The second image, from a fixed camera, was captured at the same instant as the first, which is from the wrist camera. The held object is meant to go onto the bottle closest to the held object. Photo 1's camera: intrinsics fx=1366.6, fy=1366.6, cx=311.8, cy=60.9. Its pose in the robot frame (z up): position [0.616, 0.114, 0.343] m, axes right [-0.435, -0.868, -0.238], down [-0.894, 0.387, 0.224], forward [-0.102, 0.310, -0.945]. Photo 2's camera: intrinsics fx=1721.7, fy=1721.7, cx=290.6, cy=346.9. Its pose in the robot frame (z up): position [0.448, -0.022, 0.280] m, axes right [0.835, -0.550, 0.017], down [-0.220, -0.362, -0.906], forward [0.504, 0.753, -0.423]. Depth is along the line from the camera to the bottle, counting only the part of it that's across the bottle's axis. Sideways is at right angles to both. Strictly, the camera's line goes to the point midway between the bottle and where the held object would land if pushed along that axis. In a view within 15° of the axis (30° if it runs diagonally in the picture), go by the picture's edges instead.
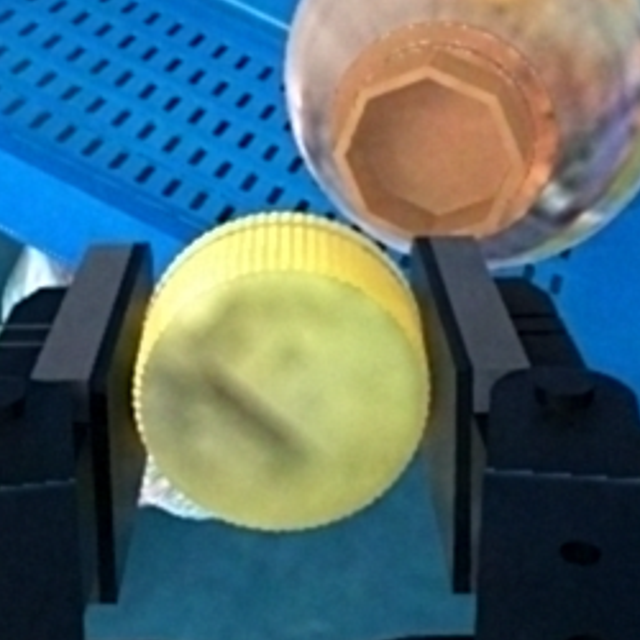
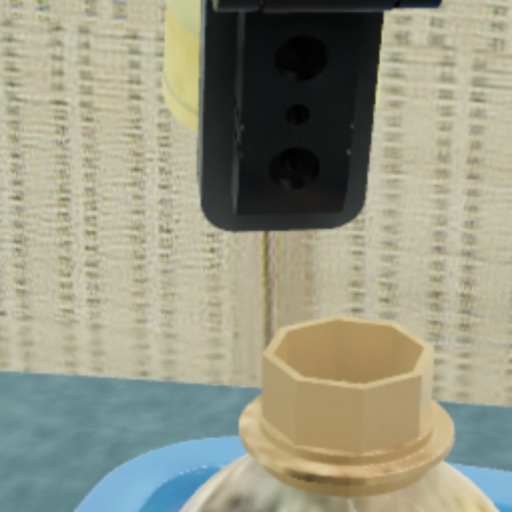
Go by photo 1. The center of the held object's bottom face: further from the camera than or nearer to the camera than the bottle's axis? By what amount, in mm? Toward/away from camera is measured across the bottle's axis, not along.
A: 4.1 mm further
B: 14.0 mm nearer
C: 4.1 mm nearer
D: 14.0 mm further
D
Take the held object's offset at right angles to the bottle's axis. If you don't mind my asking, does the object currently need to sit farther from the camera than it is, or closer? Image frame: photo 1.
closer
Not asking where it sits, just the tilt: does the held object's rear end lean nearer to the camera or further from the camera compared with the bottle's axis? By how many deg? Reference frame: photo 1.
7 deg nearer
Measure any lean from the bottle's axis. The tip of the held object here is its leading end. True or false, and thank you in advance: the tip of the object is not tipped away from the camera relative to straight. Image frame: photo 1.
False
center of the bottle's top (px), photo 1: (426, 160)
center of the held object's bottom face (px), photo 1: (283, 343)
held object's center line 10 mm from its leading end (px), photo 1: (283, 385)
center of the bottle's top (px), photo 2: (348, 350)
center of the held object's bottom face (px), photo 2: (270, 91)
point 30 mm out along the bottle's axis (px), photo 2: (355, 152)
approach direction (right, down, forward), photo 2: [-0.02, 0.91, 0.42]
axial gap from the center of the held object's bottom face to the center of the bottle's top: 35.9 mm
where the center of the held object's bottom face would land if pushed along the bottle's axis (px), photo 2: (268, 325)
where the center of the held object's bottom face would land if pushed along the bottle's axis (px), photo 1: (352, 231)
